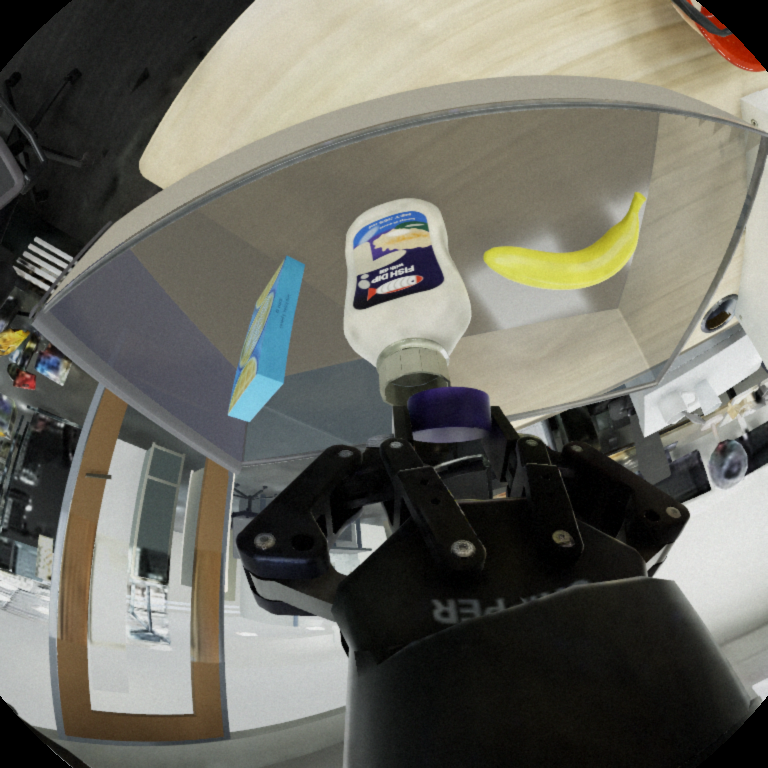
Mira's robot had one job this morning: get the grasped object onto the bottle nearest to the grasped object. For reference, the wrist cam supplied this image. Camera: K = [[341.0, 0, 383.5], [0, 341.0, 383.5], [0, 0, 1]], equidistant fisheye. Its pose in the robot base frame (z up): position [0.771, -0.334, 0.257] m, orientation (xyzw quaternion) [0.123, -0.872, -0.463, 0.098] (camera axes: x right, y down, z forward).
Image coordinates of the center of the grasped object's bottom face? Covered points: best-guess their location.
(447, 399)
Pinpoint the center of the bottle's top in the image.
(416, 392)
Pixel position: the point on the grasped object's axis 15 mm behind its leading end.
(449, 430)
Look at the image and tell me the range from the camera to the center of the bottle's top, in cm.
17.3 cm
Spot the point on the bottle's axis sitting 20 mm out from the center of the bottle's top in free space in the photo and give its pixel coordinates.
(420, 427)
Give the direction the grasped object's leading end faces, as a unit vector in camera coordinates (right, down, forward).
[0.01, -0.94, 0.33]
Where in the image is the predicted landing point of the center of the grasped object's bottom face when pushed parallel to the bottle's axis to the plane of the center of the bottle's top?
(445, 385)
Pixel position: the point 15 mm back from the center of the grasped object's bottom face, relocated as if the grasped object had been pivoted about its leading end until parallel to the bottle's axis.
(452, 427)
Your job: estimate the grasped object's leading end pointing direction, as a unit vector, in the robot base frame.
[0.01, -0.26, -0.97]
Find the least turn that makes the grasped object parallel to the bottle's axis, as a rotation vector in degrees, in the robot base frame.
[15, 1, 0]
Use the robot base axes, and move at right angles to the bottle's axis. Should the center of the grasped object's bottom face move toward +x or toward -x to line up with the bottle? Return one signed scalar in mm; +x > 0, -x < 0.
12
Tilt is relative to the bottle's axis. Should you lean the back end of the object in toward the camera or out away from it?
toward
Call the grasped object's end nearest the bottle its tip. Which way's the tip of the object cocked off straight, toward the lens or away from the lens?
Toward
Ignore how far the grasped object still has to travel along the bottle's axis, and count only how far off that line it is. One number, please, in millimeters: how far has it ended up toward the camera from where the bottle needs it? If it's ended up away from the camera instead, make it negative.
+2 mm
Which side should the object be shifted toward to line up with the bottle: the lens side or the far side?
the far side
